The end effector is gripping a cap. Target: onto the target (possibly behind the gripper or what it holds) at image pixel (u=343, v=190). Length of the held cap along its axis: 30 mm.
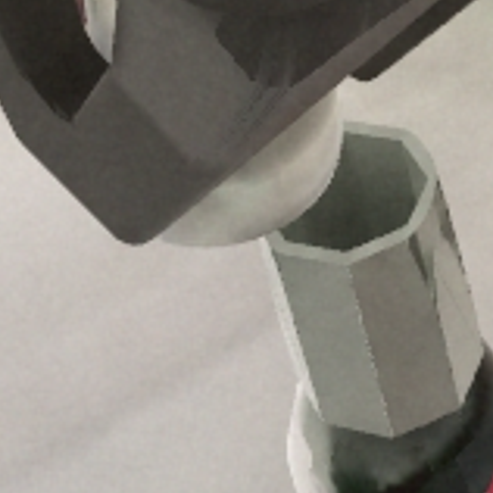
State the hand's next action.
Swing the cap's upper end 7° to the left, pivoting on its leading end. Move the cap 9.2 mm to the right and 6.2 mm further from the camera. Then guide it straight on.

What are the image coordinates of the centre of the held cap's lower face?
(218, 152)

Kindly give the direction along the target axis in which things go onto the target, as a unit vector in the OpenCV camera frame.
[0.26, 0.74, 0.62]

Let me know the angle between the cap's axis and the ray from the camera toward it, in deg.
46

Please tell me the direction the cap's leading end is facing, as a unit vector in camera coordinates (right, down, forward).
[0.14, 0.76, 0.64]

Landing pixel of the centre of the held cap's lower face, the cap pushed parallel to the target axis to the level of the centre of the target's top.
(254, 268)
